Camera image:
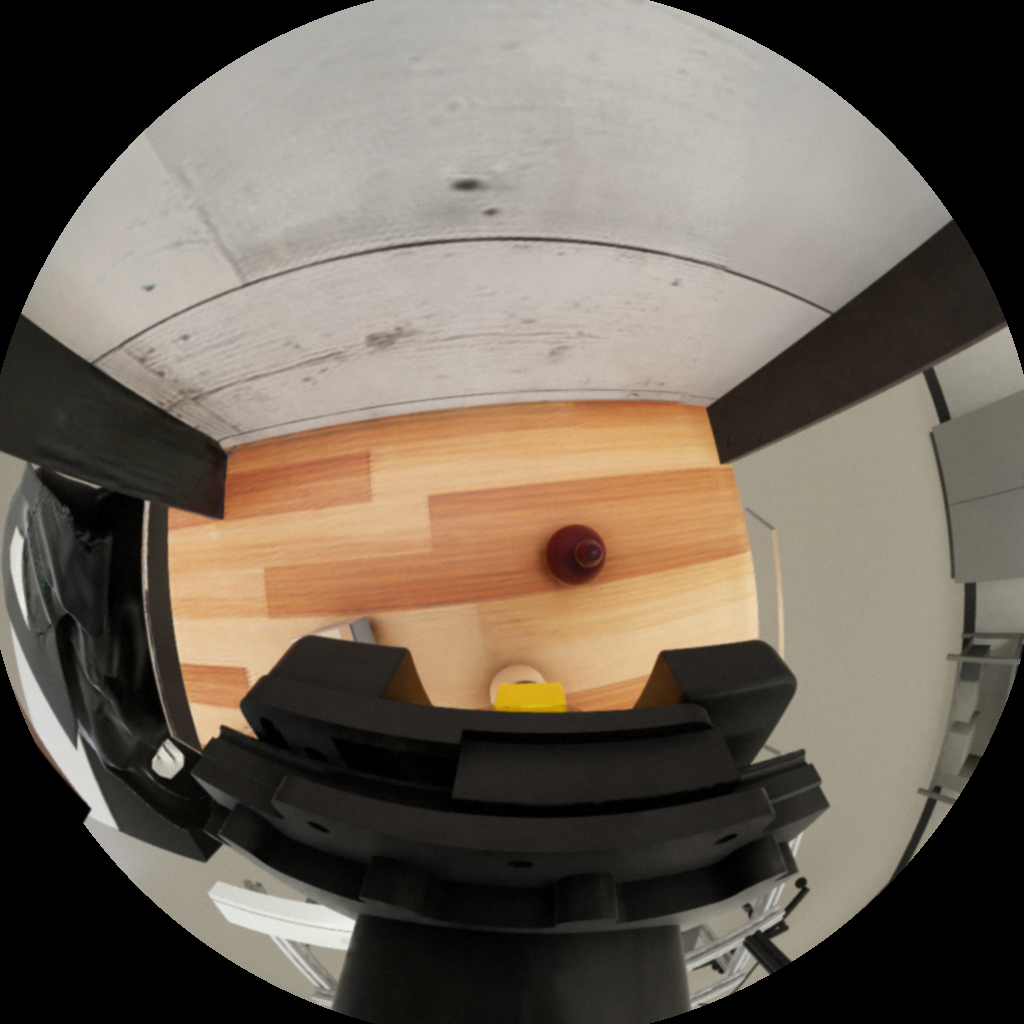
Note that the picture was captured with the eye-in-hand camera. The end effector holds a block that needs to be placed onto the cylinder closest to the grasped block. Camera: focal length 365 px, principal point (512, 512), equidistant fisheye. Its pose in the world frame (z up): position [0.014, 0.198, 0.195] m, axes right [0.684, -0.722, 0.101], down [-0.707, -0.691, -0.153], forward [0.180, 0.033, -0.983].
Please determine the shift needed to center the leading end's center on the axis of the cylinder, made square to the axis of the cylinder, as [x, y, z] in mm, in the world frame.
[-1.5, 1.8, 0.0]
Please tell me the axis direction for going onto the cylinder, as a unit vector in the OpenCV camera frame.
[-0.10, 0.15, 0.98]
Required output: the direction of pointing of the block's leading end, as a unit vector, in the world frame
[0.11, -0.11, -0.99]
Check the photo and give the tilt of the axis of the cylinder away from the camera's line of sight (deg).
23°
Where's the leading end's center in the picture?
(530, 711)
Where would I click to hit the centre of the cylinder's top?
(525, 709)
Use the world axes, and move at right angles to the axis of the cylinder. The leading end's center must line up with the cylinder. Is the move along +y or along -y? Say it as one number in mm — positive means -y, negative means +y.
-1.8
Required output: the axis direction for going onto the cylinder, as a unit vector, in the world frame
[0.00, 0.00, -1.00]
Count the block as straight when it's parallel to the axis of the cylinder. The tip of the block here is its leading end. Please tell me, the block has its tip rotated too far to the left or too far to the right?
Too far to the right.
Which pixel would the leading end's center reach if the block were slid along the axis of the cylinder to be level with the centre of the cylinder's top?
(530, 709)
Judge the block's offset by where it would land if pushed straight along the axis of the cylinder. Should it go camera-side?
Yes.
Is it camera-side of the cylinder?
No.
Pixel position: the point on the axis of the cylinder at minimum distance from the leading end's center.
(525, 711)
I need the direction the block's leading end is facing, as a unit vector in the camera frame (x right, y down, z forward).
[0.05, 0.15, 0.99]
